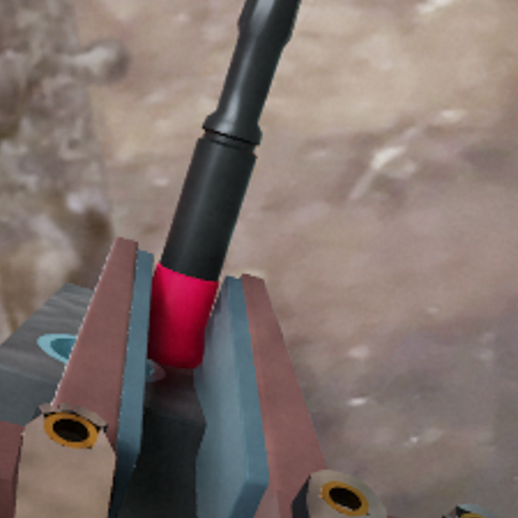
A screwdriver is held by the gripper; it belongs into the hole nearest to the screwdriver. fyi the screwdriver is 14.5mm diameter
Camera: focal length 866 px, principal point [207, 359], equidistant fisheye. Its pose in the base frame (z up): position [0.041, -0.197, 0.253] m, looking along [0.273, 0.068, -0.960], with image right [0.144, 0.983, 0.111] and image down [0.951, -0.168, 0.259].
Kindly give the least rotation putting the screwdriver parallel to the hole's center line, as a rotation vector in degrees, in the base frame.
[0, -1, 0]
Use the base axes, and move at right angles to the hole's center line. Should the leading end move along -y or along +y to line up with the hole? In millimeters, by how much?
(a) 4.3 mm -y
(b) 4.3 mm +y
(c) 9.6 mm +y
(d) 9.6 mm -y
d
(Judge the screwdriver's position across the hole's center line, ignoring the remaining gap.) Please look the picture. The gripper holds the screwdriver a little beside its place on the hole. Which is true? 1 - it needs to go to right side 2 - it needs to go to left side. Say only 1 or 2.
2
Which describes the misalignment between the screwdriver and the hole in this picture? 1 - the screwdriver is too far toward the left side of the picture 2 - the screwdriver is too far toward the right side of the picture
2
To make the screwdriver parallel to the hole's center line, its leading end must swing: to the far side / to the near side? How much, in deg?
0.7 degrees to the near side
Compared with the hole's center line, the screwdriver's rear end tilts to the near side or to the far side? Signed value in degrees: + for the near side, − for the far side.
0.7
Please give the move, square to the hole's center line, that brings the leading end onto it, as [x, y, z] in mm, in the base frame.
[-4.5, -9.6, -1.5]
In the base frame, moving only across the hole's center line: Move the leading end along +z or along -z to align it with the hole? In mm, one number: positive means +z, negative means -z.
-1.5
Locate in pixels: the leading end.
[163, 354]
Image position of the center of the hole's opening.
[101, 356]
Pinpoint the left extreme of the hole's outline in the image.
[50, 342]
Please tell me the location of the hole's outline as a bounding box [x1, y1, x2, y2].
[49, 338, 153, 376]
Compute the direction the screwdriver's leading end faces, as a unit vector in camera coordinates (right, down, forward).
[-0.29, 0.93, 0.23]
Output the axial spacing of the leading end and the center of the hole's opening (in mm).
3.7
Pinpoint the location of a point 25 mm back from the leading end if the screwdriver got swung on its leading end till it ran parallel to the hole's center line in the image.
[202, 222]
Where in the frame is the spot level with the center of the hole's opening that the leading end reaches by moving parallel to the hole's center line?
[157, 373]
